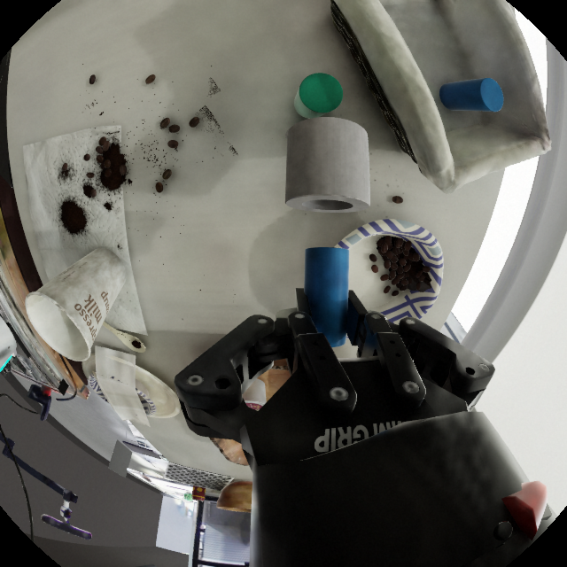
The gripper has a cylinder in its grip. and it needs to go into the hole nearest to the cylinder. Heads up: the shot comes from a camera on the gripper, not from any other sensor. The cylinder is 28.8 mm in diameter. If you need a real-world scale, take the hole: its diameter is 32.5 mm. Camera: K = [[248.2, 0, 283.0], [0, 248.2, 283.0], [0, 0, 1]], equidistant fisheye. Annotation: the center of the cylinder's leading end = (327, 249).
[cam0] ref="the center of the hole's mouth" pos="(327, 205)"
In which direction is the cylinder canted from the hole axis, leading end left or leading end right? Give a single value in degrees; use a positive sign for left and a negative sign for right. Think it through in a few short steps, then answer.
Leading end at (327, 249)
50 mm back along its center line: (324, 326)
If it were straight, that would be at (323, 325)
The difference has a component of 1.9 px right
At about 1.51 px/mm, that's 1.9 / 1.51 = 1.3 mm
Its tail end leans asin(1.3 / 50) = 1° that way, so its leading end points left
Answer: 1

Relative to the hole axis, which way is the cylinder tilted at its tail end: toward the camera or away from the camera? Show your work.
If it were straight, the cylinder would be seen about 89° from end-on
It's seen about 84° from end-on
Its tail end leans 89 - 84 = 5° toward the camera, so its leading end points away from the camera
Answer: toward
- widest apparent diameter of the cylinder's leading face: 44 px
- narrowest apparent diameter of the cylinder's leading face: 5 px
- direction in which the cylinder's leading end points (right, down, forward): [0.02, -1.00, -0.03]
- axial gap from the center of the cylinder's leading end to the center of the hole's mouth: 28.3 mm
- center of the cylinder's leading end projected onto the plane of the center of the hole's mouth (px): (328, 206)
